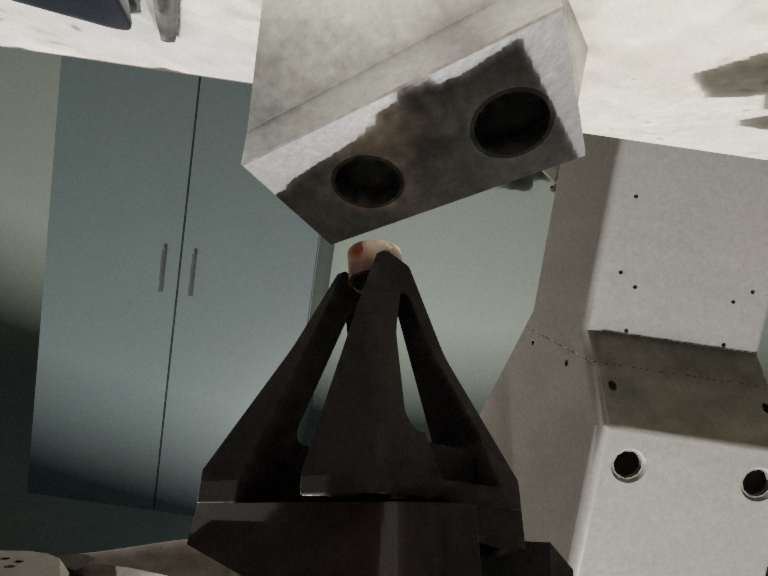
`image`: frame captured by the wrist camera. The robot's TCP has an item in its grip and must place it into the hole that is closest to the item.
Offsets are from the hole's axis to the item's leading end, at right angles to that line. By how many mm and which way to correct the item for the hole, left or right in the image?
2.0 mm left
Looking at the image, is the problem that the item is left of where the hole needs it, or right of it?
It's right of it.
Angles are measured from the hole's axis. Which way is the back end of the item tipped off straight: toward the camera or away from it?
The back end is tipped away from the camera.
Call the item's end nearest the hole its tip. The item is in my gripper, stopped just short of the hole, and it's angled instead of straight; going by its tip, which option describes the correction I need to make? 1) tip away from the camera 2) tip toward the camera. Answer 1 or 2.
1
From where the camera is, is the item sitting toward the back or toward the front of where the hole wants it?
back
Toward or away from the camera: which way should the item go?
Toward the camera
